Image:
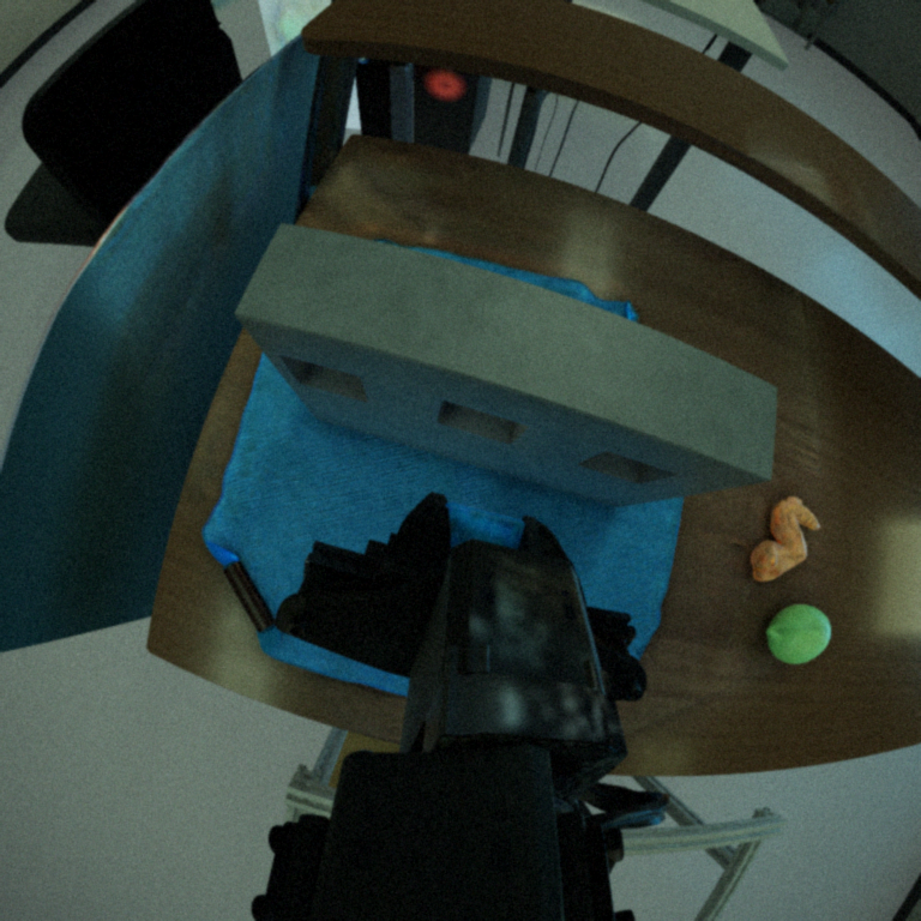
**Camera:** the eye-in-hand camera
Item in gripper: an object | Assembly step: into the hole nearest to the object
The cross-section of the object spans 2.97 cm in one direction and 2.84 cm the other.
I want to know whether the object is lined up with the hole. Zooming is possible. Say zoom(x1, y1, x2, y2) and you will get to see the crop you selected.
zoom(370, 310, 660, 600)
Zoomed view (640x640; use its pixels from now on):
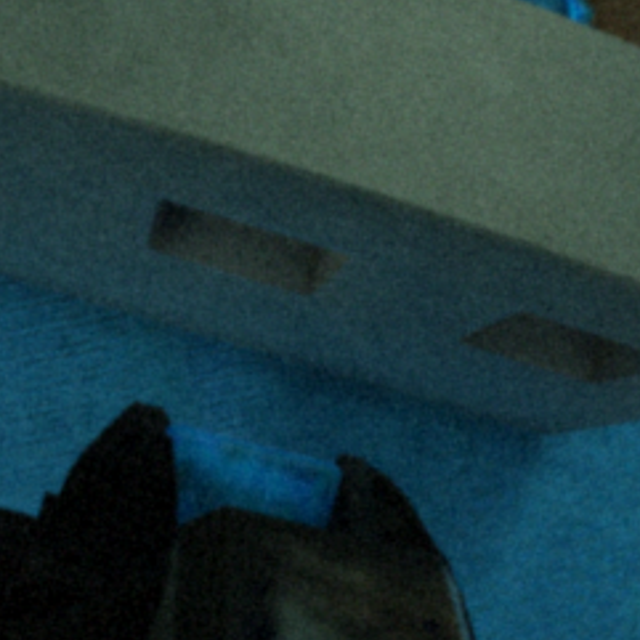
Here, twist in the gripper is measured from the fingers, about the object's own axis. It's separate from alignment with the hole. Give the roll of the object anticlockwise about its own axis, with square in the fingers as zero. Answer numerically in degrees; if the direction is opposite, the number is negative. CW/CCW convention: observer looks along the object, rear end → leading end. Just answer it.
-1
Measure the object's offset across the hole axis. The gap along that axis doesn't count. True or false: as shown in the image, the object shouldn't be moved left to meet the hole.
False
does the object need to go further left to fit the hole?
yes
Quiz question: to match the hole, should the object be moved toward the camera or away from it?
Away from it
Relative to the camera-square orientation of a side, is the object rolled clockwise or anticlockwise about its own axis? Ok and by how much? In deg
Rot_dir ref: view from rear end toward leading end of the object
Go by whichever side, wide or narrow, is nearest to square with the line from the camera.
10° clockwise
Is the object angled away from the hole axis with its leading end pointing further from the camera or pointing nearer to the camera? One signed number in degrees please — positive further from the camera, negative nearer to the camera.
-6
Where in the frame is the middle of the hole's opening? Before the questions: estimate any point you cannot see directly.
(240, 251)
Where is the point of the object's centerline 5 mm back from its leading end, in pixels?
(235, 469)
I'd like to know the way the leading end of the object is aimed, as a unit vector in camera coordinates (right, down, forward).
[0.26, -0.96, 0.08]
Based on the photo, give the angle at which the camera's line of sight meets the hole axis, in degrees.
74
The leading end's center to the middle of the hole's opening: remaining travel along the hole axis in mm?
33.1 mm
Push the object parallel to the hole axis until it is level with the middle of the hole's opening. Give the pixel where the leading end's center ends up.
(293, 250)
